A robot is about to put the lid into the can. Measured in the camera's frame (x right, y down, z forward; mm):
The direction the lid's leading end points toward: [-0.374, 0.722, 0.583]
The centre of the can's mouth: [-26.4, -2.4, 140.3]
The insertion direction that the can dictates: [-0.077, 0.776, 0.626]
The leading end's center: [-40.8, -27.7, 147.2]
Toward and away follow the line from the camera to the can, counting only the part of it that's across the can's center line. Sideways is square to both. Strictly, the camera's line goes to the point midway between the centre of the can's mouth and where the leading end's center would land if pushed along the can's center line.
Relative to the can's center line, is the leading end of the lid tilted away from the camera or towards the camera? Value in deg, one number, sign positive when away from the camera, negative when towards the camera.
4
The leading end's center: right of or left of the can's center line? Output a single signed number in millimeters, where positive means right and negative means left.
-10.4
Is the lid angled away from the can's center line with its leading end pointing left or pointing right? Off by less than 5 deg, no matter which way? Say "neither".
left
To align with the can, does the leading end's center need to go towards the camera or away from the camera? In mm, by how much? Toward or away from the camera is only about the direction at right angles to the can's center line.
towards, 24.2 mm
